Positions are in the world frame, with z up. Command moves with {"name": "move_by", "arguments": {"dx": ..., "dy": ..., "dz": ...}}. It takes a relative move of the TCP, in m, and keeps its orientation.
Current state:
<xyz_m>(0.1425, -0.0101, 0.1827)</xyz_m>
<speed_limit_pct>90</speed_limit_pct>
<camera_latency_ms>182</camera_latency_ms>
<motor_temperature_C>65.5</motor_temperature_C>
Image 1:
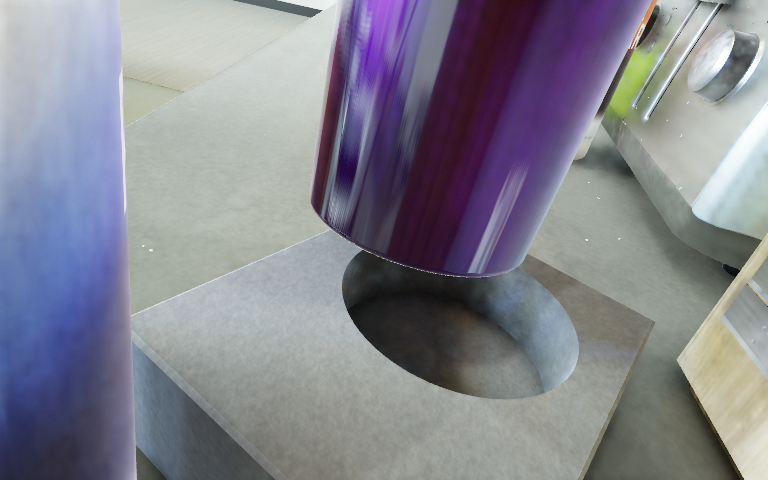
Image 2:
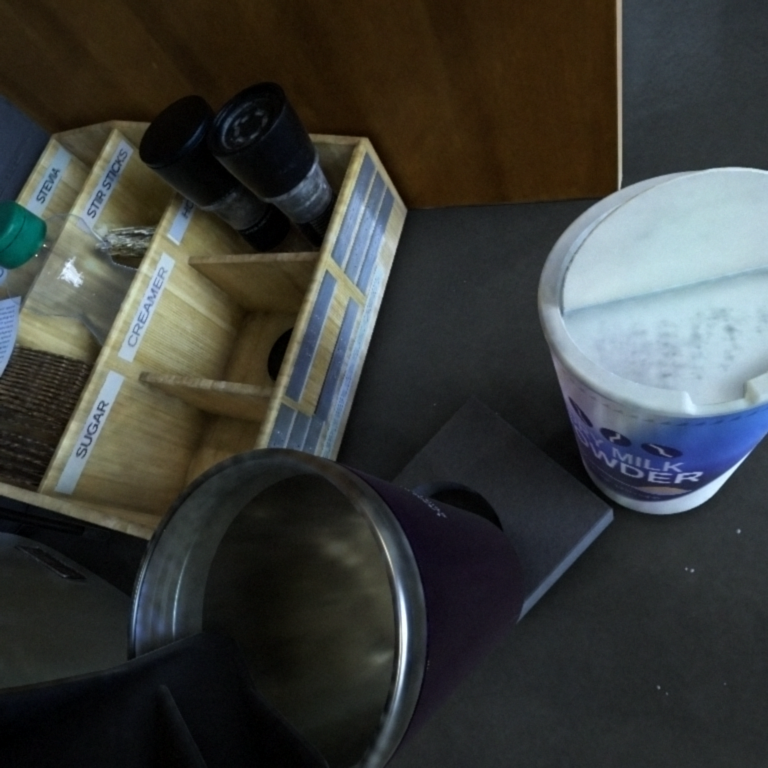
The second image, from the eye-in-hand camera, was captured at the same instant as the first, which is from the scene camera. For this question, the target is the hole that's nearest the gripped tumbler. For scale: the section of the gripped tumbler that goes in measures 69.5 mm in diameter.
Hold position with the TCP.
{"name": "move_by", "arguments": {"dx": 0.0000, "dy": 0.0000, "dz": 0.0000}}
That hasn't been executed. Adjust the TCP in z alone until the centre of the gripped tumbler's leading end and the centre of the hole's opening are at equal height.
{"name": "move_by", "arguments": {"dx": 0.0000, "dy": 0.0000, "dz": -0.0157}}
